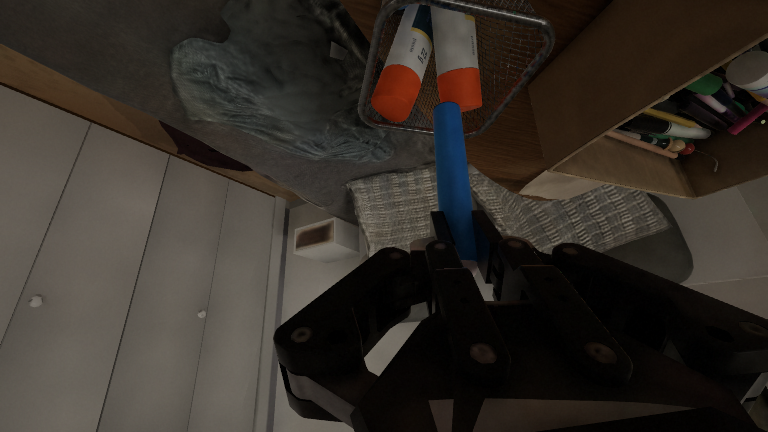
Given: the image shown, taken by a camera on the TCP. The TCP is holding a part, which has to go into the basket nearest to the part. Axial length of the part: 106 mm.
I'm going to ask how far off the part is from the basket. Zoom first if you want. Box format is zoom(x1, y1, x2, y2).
zoom(290, 0, 590, 300)
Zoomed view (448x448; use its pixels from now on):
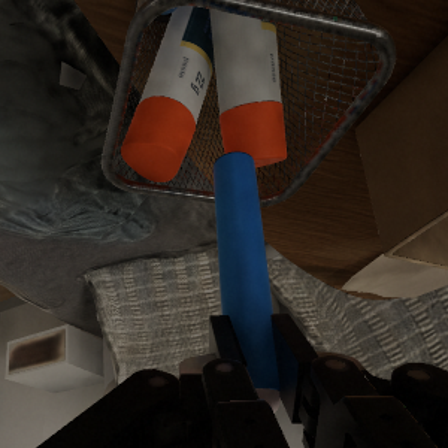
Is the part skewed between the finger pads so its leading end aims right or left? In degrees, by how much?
Right, 1°
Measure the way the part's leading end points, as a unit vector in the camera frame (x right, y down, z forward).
[0.00, -0.92, 0.39]
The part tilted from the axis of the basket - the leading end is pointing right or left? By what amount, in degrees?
Right, 1°
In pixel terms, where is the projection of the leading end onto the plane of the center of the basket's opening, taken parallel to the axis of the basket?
(231, 143)
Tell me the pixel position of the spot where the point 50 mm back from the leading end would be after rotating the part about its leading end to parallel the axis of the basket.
(244, 272)
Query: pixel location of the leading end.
(233, 166)
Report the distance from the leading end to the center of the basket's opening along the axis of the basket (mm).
12.1 mm
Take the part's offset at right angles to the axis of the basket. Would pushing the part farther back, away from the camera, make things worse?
Yes
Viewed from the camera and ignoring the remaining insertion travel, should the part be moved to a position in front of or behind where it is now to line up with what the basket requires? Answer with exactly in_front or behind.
in_front
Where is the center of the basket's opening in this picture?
(229, 128)
